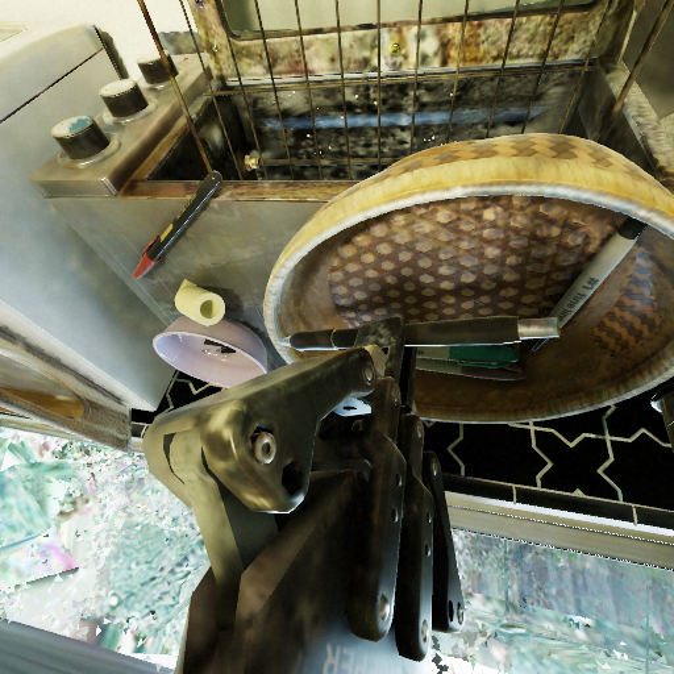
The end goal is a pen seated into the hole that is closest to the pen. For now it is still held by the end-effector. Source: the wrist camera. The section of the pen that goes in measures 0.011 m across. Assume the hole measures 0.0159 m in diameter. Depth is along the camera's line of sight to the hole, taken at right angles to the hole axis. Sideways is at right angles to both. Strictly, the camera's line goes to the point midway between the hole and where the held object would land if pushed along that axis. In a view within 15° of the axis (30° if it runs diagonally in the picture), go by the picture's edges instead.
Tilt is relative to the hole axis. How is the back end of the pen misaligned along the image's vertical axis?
Tilted up

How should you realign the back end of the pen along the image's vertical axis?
Tilt it down
